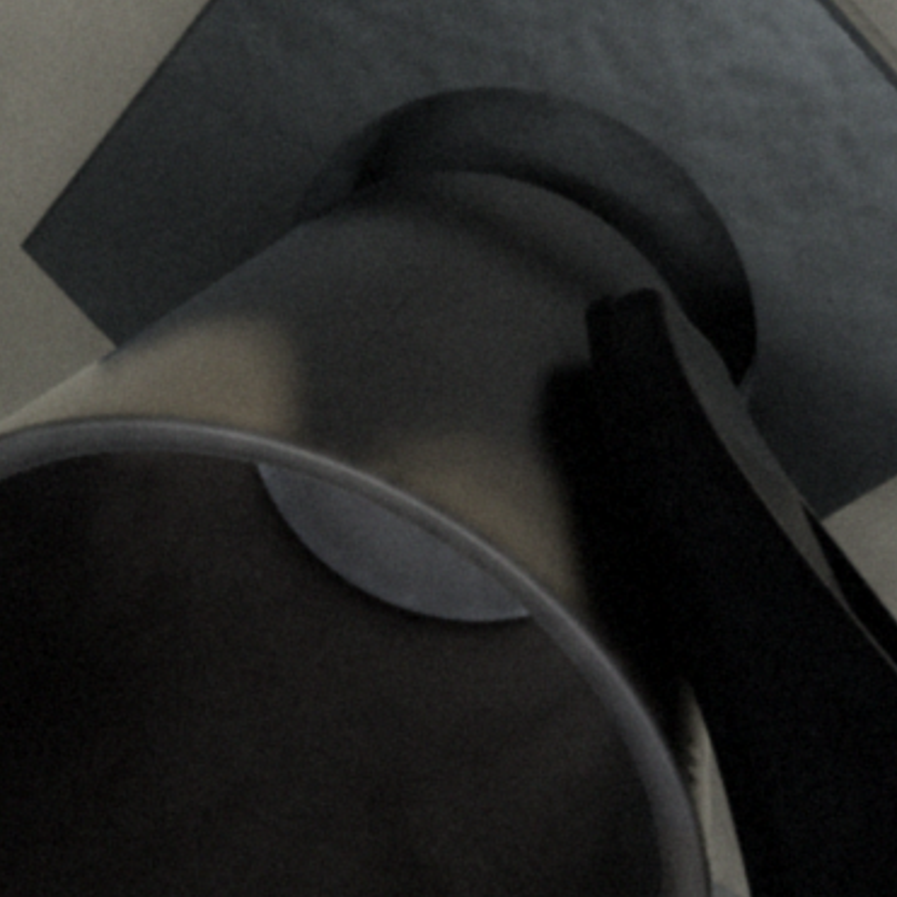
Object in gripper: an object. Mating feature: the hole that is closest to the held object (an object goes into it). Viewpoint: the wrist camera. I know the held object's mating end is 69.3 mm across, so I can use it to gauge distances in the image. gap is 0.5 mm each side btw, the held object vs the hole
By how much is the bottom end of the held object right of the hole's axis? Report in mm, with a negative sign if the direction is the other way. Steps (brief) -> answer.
Leading end at [462, 409], hole at [502, 335]
Gap along the axis ≈ 4.6 mm
Pushed straight in, it lands at [472, 396]
Its miss has a component of 30.0 px left
Scale that way ≈ 6.64 px/mm
Offset = 30.0 / 6.64 = 4.5 mm
Answer: -4.5

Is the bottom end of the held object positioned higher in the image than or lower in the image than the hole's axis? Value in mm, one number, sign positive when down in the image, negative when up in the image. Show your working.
Leading end at [462, 409], hole at [502, 335]
Gap along the axis ≈ 4.6 mm
Pushed straight in, it lands at [472, 396]
Its miss has a component of 64.4 px down in the image
Scale that way ≈ 6.28 px/mm
Offset = 64.4 / 6.28 = 10.3 mm
Answer: 10.3

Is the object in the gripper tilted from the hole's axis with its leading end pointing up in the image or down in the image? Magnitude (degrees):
2 degrees down
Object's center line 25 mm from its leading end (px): [416, 493]
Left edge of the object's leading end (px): [237, 387]
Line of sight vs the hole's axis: 28 degrees
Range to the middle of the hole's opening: 14.9 cm
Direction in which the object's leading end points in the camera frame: [0.21, -0.31, 0.93]
